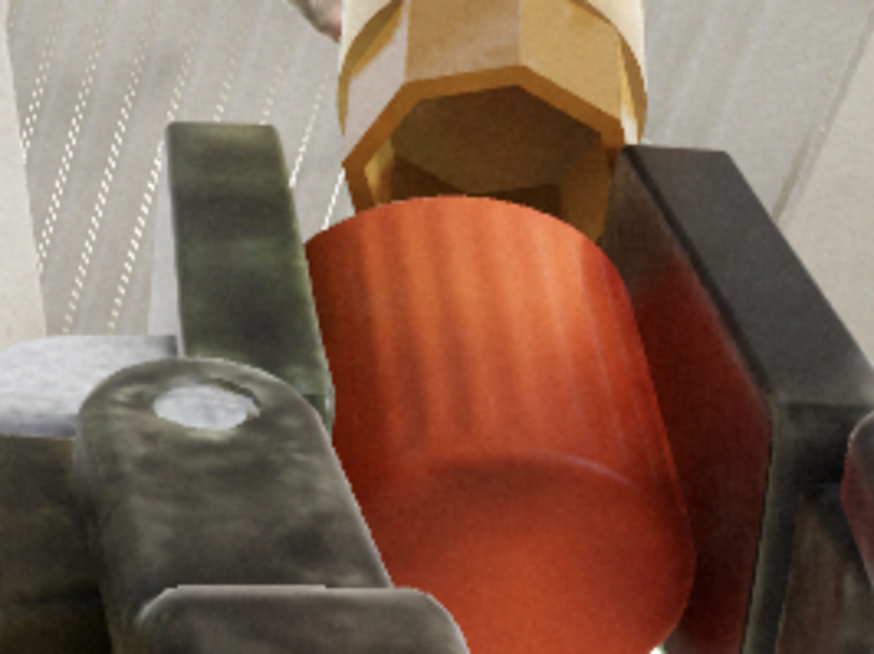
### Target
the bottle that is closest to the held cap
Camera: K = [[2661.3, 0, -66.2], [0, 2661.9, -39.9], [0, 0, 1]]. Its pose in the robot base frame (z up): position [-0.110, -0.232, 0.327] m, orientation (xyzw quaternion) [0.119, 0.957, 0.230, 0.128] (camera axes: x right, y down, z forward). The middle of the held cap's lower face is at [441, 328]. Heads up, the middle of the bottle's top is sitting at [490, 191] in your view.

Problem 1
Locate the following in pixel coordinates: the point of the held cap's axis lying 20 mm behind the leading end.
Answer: [486, 593]

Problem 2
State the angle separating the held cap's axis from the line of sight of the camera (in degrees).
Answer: 47°

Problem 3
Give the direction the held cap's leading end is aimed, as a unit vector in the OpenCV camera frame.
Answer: [0.02, -0.62, 0.78]

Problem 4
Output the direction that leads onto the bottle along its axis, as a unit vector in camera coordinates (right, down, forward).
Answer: [0.19, -0.47, 0.86]

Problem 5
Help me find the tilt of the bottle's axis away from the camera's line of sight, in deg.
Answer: 33°

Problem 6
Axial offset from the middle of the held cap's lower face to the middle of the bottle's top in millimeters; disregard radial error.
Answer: 9 mm

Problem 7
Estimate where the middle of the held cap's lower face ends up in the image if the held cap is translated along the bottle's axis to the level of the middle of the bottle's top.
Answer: [445, 242]

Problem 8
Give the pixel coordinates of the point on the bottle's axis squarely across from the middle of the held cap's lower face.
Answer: [488, 276]

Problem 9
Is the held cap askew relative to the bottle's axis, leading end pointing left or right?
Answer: Left

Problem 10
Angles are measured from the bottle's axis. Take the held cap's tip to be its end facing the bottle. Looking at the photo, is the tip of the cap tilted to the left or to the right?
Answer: To the left.

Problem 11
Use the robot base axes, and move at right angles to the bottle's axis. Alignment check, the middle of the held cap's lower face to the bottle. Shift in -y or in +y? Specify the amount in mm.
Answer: -y, 3 mm

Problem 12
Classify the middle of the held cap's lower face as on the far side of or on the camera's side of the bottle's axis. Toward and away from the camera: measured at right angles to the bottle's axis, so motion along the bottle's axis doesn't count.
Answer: Far side

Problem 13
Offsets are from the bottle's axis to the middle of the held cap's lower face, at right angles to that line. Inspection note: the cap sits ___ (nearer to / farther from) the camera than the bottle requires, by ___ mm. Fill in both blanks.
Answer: Farther from, 4 mm

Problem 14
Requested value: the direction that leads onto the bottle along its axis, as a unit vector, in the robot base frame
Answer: [0.00, 0.00, -1.00]

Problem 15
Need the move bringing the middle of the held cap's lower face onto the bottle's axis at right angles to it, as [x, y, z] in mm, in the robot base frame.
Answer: [-3.6, -3.3, 0.0]

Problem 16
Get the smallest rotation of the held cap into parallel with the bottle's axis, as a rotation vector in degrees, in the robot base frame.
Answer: [12, 6, 0]

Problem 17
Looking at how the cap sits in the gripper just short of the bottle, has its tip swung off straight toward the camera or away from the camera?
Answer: Its tip has swung 11° toward the camera.

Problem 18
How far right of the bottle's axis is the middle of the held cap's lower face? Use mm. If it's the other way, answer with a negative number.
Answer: -3

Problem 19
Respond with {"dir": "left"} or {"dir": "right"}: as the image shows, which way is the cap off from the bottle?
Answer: {"dir": "left"}

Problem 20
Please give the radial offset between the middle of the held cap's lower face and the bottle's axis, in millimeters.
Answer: 5 mm
